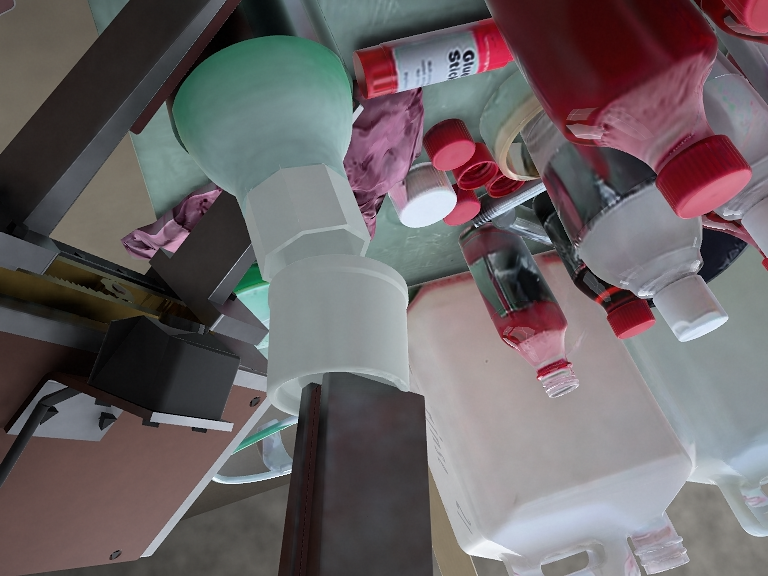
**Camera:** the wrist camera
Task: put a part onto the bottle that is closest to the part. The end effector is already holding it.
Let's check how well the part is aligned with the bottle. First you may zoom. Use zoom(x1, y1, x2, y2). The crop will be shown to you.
zoom(210, 130, 470, 390)
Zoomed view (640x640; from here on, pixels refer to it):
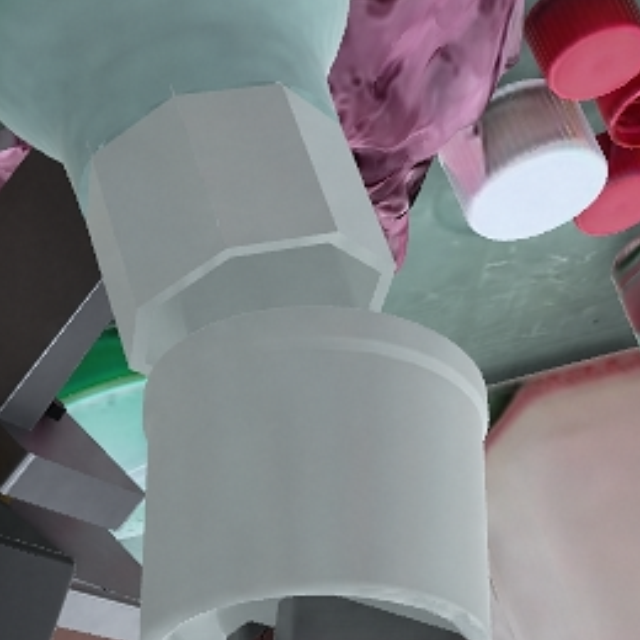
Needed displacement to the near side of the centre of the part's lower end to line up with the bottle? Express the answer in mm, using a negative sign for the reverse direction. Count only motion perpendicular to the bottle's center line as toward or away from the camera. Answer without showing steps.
4
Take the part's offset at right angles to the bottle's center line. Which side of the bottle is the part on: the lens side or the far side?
the far side
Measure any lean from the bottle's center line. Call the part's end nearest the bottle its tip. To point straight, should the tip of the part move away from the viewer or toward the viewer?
toward
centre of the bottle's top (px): (263, 318)
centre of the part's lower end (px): (316, 391)
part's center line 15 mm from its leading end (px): (316, 539)
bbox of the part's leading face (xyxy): [144, 294, 484, 471]
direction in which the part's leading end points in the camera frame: [-0.04, -0.85, 0.52]
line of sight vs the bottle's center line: 60°
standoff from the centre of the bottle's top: 7 mm
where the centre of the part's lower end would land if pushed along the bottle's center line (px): (295, 331)
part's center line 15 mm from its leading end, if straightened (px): (367, 535)
